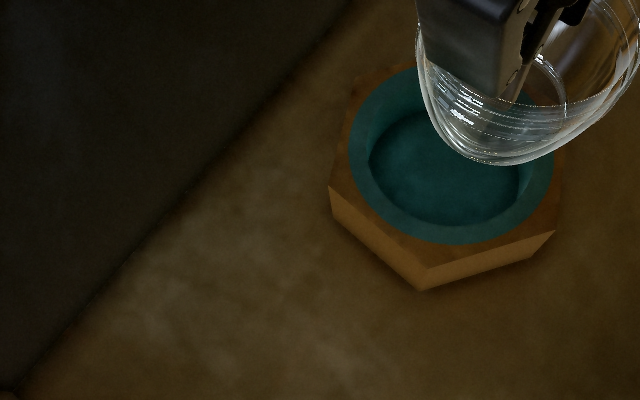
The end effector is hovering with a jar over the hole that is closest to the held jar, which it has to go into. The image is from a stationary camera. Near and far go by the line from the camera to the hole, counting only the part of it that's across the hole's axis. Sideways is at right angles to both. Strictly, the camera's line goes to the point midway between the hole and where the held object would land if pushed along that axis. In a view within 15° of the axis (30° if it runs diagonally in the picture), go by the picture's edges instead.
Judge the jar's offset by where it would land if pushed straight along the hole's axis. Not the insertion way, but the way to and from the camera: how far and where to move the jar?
22.1 mm closer to the camera

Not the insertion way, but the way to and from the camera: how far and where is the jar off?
22.1 mm too far from the camera

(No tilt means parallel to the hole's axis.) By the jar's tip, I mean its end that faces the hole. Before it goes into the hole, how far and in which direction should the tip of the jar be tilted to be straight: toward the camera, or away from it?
2° away from the camera

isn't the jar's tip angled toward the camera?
yes

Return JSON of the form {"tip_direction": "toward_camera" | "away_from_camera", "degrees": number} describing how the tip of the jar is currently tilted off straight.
{"tip_direction": "toward_camera", "degrees": 2}

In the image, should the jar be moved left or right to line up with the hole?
Left
